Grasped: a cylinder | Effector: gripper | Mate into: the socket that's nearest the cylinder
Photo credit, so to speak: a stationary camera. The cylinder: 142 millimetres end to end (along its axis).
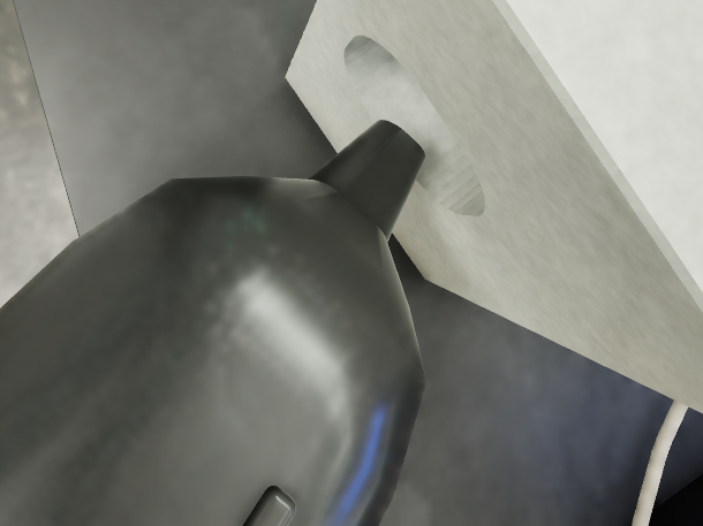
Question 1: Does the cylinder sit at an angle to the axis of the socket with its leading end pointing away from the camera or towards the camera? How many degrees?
Away, 12 degrees
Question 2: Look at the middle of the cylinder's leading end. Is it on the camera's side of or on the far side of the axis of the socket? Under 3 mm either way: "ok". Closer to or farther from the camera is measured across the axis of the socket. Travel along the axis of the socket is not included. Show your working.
Leading end at [397, 142], socket at [408, 129]
Gap along the axis ≈ 2.7 mm
Pushed straight in, it lands at [411, 132]
Its miss has a component of 0.6 px towards the camera
Scale that way ≈ 1.81 px/mm
Offset = 0.6 / 1.81 = 0.3 mm
Final answer: ok
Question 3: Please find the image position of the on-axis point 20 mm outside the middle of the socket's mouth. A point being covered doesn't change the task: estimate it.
[299, 208]
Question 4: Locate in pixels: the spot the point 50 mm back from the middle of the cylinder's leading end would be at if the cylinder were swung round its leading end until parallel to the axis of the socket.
[78, 375]
